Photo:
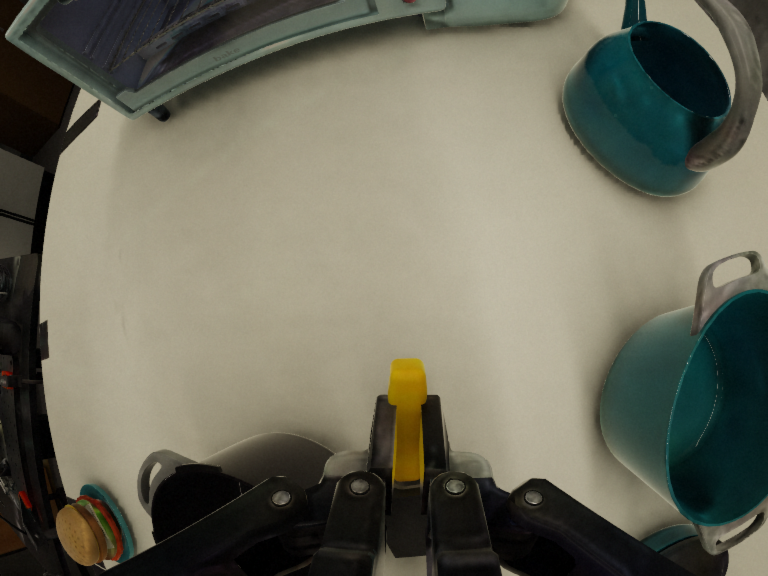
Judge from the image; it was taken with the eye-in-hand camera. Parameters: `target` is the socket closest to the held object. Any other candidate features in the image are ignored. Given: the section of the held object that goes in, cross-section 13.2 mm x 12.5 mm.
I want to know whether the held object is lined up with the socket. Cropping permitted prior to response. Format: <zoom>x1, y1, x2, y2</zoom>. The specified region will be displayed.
<zoom>330, 390, 460, 520</zoom>
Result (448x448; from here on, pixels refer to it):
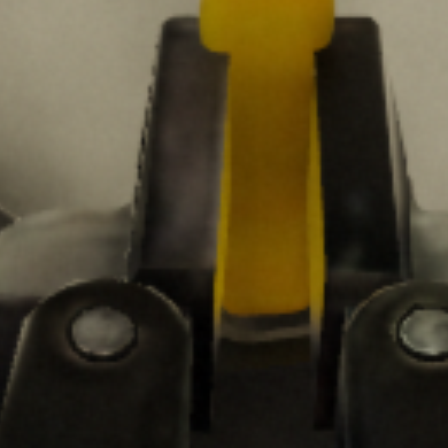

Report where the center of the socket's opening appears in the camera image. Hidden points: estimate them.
x=287, y=284

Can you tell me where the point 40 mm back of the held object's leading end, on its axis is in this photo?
x=265, y=29

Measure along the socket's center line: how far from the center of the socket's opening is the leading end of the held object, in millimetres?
1.6 mm

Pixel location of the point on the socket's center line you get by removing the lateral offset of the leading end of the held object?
x=284, y=275

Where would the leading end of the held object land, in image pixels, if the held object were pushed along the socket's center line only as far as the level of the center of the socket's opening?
x=266, y=298

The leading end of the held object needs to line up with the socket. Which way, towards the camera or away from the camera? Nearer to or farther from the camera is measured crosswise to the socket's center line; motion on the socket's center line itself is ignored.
Away

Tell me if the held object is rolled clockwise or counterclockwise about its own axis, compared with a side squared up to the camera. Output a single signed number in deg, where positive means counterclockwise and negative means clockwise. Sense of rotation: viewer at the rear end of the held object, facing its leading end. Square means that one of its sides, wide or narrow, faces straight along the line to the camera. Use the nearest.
+2

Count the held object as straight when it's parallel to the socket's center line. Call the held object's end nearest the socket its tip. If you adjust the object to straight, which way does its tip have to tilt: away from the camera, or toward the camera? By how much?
Toward the camera, 7 degrees

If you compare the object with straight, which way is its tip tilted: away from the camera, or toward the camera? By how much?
Away from the camera, 7 degrees

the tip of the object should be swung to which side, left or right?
right

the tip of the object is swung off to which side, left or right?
left
